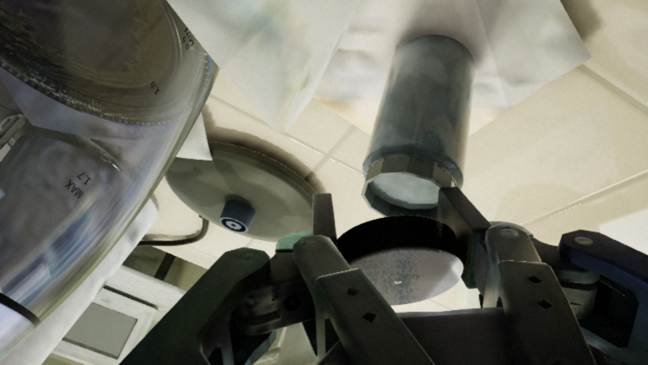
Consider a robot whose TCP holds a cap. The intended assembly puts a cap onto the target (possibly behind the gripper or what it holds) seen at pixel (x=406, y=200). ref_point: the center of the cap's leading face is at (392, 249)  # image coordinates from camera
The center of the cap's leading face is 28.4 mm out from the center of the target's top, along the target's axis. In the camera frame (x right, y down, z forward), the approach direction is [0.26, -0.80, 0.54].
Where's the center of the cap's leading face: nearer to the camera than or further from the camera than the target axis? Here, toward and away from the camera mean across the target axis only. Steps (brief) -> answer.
Leading end at (392, 249), target at (406, 200)
Gap along the axis ≈ 28.4 mm
Pushed straight on, it lands at (405, 184)
Its miss has a component of 14.9 px nearer to the camera
Scale that way ≈ 1.39 px/mm
Offset = 14.9 / 1.39 = 10.7 mm
Final answer: nearer

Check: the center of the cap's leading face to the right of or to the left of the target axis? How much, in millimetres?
left, 1.6 mm

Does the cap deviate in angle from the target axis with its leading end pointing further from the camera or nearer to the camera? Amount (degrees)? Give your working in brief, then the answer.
Leading end at (392, 249)
10 mm back along its center line: (397, 275)
If it were straight, that would be at (387, 275)
The difference has a component of 0.7 px nearer to the camera
At about 1.16 px/mm, that's 0.7 / 1.16 = 0.6 mm
Its rear end leans asin(0.6 / 10) = 3° that way, so its leading end points further from the camera
Final answer: further, 3°

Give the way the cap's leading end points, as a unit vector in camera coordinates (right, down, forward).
[-0.04, -0.79, 0.62]

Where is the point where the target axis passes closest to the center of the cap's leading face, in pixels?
(395, 262)

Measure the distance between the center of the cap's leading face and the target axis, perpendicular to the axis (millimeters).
10.8 mm
